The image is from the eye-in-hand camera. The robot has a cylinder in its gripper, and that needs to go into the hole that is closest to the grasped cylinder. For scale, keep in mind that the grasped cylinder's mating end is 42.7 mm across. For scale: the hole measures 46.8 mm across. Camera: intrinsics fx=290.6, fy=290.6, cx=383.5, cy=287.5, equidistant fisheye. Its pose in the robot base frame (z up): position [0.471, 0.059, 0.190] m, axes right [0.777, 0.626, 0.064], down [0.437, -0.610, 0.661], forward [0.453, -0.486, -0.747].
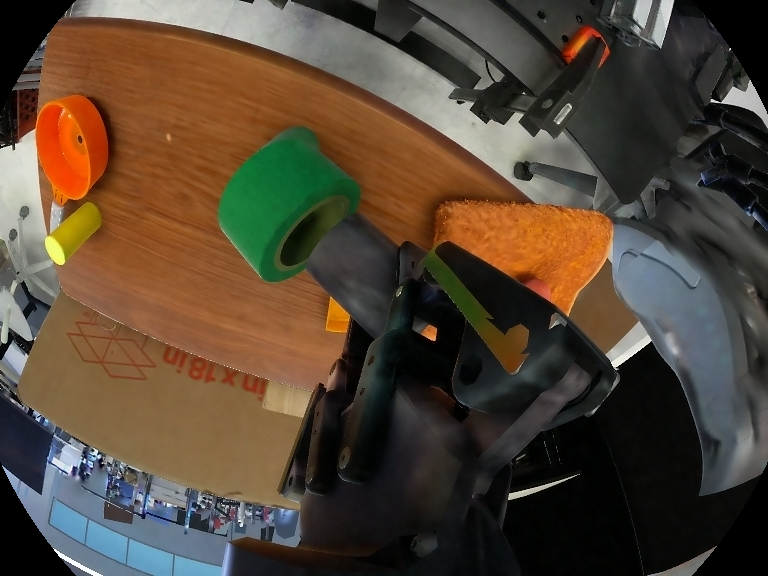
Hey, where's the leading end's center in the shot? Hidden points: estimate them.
(335, 244)

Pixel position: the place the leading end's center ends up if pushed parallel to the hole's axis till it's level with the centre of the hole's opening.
(318, 227)

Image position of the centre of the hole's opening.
(313, 234)

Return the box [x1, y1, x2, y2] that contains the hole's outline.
[280, 201, 344, 266]

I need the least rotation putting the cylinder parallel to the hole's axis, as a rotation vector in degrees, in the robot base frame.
[1, -1, -1]

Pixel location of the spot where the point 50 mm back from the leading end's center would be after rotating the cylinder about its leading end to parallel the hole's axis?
(404, 310)

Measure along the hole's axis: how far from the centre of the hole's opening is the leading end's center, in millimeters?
14 mm

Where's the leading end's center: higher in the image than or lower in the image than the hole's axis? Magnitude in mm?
higher, 5 mm

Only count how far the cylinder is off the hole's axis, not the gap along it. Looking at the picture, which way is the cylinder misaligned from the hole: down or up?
Up

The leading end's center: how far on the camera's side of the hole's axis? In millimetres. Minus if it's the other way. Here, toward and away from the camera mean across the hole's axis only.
3

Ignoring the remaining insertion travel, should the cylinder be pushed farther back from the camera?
Yes.

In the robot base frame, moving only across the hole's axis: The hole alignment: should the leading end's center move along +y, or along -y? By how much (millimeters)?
-y, 5 mm

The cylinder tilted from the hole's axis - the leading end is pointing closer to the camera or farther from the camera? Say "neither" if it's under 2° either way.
neither

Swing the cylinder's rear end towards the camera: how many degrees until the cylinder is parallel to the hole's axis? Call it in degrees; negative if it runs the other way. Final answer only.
0

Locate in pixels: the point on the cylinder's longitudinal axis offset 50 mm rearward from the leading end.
(405, 309)

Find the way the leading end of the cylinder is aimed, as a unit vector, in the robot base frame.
[-0.83, -0.08, -0.56]
